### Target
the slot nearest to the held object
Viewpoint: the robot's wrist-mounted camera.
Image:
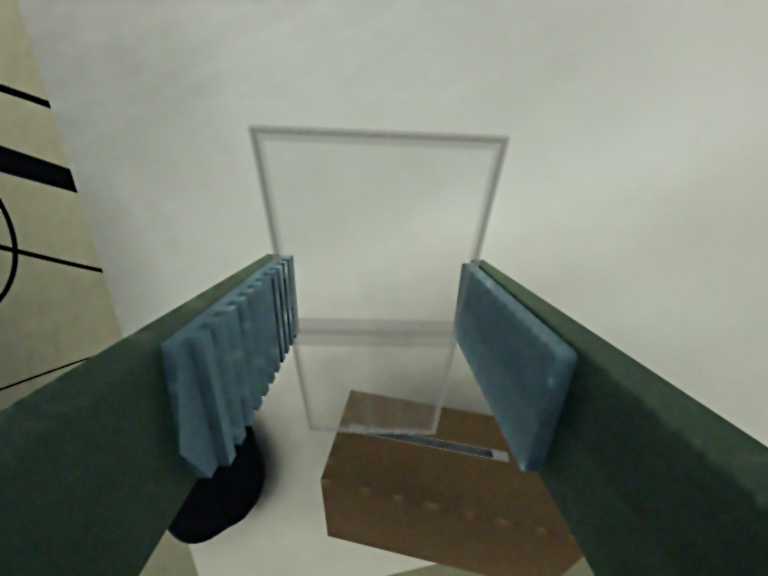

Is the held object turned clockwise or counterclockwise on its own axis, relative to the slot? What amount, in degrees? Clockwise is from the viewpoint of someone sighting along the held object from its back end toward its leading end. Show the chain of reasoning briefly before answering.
Across its leading end, its midline runs from (310,430) to (433,433)
Matched to the slot, that would run from (313,420) to (434,444)
So it's rolled about 10° counterclockwise
Final answer: counterclockwise, 10°
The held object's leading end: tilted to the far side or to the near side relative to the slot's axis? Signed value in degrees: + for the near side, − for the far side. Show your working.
Leading end at (372,431)
50 mm back along its center line: (374,342)
If it were straight, that would be at (376,337)
The difference has a component of 4.6 px to the near side
At about 2.23 px/mm, that's 4.6 / 2.23 = 2.1 mm
Its back end leans asin(2.1 / 50) = 2° that way, so its leading end points to the far side
Final answer: -2
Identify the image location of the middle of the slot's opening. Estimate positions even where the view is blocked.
(426,441)
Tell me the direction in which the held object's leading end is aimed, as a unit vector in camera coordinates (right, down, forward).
[-0.04, 0.83, 0.56]
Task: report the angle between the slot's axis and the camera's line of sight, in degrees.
32°
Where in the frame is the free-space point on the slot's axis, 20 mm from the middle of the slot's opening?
(433,410)
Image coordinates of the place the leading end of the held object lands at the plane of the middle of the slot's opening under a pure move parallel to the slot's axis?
(372,434)
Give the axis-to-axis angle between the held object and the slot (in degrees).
2°
